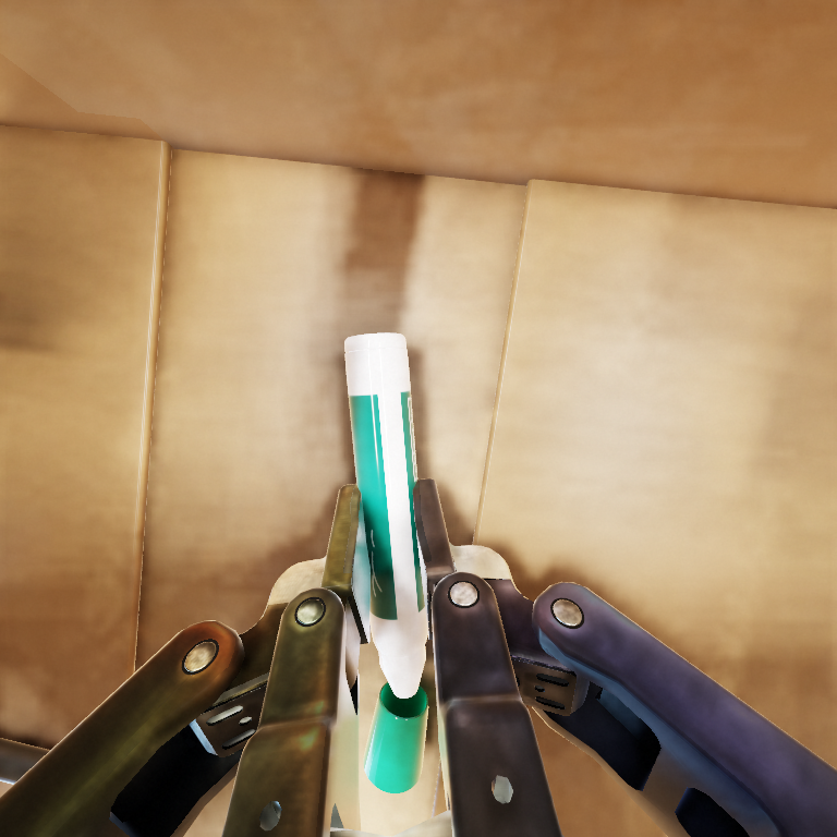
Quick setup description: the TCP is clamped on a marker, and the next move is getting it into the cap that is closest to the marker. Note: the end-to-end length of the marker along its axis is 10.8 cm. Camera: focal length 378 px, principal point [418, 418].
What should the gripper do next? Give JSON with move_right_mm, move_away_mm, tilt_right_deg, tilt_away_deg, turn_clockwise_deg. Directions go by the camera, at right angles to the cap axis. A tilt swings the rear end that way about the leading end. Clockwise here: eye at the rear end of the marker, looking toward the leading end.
{"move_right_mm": 0.0, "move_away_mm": 1.7, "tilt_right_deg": 14, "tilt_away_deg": 2, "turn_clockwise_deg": 0}
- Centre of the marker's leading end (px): [405, 687]
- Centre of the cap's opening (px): [403, 697]
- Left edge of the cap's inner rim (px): [381, 692]
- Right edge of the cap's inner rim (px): [426, 702]
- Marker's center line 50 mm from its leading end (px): [391, 534]
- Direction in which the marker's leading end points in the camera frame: [0.08, 0.99, 0.10]
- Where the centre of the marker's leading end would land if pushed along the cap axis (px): [403, 701]
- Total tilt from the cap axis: 13.7°
